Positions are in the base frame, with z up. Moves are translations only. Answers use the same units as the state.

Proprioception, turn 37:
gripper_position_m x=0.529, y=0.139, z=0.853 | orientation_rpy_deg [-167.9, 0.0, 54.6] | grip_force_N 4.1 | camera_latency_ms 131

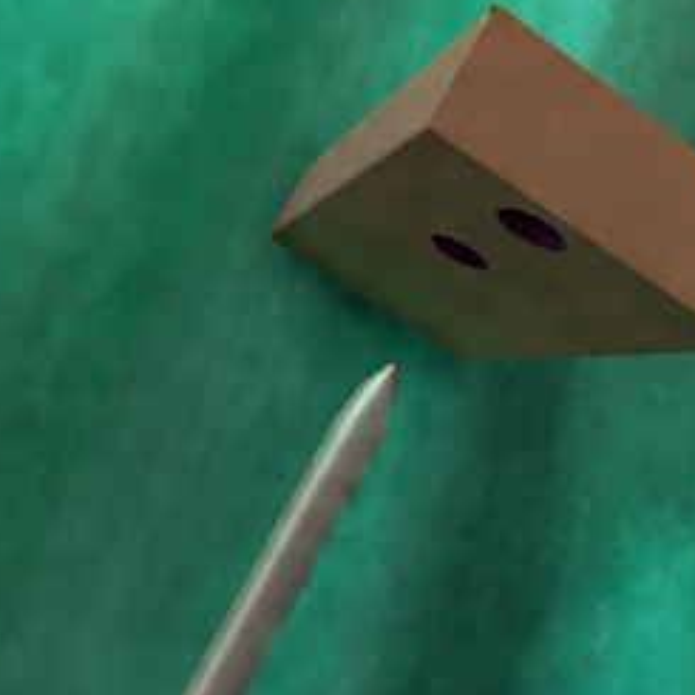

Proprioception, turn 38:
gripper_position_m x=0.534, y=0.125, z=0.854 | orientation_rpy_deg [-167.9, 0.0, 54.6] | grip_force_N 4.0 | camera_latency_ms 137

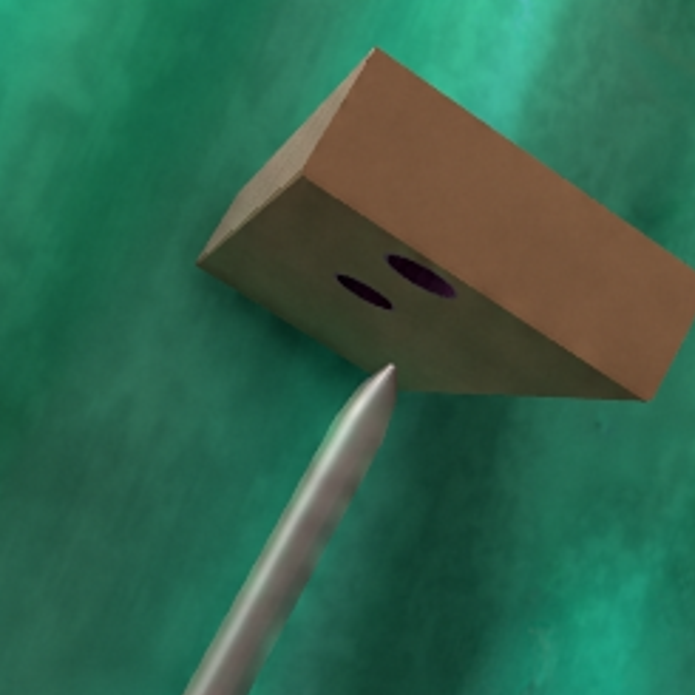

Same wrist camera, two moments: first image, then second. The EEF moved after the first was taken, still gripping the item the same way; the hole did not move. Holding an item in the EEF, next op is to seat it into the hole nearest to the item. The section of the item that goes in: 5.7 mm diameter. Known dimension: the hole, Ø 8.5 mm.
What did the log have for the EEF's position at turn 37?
x=0.529, y=0.139, z=0.853
